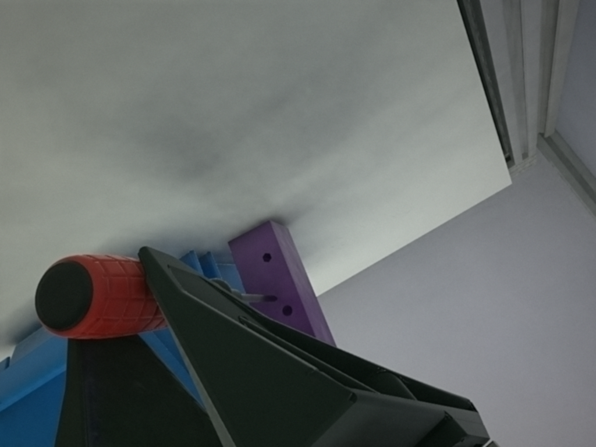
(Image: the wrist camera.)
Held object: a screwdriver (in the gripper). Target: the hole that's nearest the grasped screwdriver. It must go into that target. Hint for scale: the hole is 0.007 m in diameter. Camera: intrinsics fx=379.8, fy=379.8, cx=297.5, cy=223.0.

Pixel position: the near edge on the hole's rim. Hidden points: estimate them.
(292, 310)
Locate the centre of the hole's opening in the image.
(287, 310)
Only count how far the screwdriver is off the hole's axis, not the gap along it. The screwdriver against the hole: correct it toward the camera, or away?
toward the camera
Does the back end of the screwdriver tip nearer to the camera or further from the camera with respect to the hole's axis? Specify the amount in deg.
4.3° nearer
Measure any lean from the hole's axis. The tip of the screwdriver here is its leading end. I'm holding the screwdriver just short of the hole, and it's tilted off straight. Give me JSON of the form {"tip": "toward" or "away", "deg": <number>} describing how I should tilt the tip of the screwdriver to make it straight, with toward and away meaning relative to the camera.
{"tip": "toward", "deg": 4.3}
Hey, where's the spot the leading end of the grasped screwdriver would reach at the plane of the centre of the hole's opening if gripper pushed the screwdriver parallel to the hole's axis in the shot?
(277, 298)
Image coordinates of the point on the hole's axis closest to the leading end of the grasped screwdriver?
(286, 310)
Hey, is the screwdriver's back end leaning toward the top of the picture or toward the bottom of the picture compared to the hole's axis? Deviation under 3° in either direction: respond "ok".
ok
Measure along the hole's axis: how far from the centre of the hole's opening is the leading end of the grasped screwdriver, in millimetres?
2.3 mm
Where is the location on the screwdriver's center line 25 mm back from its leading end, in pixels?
(263, 298)
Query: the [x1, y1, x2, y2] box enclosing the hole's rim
[282, 305, 292, 316]
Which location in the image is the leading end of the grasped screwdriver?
(276, 298)
